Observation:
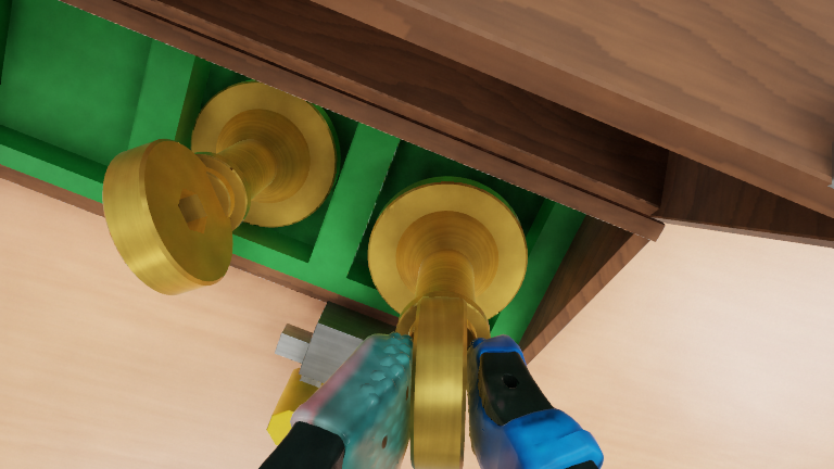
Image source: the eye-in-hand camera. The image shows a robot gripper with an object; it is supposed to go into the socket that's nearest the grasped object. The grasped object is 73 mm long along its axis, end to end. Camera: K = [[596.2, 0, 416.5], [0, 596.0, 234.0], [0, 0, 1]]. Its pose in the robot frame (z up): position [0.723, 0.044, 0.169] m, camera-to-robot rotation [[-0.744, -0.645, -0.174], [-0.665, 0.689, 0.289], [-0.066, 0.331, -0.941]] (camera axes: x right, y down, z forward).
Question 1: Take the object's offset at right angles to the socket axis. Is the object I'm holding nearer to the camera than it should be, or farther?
It's farther than it should be.

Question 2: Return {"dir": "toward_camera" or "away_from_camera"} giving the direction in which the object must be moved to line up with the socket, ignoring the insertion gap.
{"dir": "toward_camera"}

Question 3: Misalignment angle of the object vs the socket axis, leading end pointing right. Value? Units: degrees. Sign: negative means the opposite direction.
0

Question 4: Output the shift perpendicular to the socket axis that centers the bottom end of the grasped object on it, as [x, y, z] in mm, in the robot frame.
[1.1, -1.5, 0.0]

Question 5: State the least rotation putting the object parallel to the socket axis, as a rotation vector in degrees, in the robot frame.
[1, 0, 0]

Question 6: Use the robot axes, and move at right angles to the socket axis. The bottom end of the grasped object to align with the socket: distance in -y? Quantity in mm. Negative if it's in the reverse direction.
1.5

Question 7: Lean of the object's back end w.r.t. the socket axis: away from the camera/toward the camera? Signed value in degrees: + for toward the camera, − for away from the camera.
-1

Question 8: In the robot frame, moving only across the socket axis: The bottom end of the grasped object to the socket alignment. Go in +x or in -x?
+x
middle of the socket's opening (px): (448, 238)
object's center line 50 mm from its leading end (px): (441, 353)
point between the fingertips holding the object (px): (441, 345)
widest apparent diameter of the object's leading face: 154 px
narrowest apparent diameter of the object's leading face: 142 px
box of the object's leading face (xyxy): [371, 175, 525, 319]
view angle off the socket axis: 20°
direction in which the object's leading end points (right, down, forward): [0.07, -0.34, 0.94]
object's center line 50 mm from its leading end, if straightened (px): (442, 349)
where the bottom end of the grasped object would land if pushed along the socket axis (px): (447, 245)
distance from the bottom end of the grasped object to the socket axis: 1.8 mm
